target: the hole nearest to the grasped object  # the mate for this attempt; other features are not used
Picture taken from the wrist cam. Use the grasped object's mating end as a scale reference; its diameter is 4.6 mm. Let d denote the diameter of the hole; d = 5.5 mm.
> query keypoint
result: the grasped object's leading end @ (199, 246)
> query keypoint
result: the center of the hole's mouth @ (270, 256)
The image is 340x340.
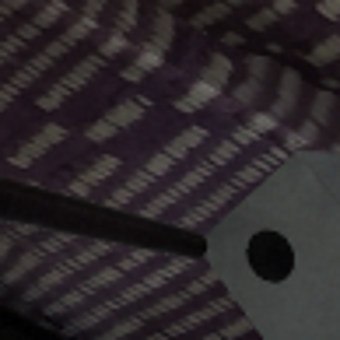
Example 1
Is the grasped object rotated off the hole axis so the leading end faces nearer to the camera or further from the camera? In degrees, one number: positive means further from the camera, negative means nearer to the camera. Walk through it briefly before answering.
Leading end at (199, 246)
30 mm back along its center line: (50, 210)
If it were straight, that would be at (11, 244)
The difference has a component of 36.9 px nearer to the camera
At about 6.97 px/mm, that's 36.9 / 6.97 = 5.3 mm
Its rear end leans asin(5.3 / 30) = 10° that way, so its leading end points further from the camera
Answer: 10

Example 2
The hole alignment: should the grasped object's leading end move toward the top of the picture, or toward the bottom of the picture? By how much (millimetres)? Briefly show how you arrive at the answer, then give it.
Leading end at (199, 246), hole at (270, 256)
Gap along the axis ≈ 4.4 mm
Pushed straight in, it lands at (224, 246)
Its miss has a component of 8.8 px toward the top of the picture
Scale that way ≈ 8.64 px/mm
Offset = 8.8 / 8.64 = 1.0 mm
Answer: 1.0 mm down

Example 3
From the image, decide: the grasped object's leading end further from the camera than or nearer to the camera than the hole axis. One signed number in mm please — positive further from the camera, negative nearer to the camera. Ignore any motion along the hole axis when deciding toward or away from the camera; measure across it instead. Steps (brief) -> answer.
Leading end at (199, 246), hole at (270, 256)
Gap along the axis ≈ 4.4 mm
Pushed straight in, it lands at (224, 246)
Its miss has a component of 44.9 px further from the camera
Scale that way ≈ 7.59 px/mm
Offset = 44.9 / 7.59 = 5.9 mm
Answer: 5.9
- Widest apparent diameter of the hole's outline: 51 px
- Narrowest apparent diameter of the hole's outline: 42 px
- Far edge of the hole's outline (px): (248, 255)
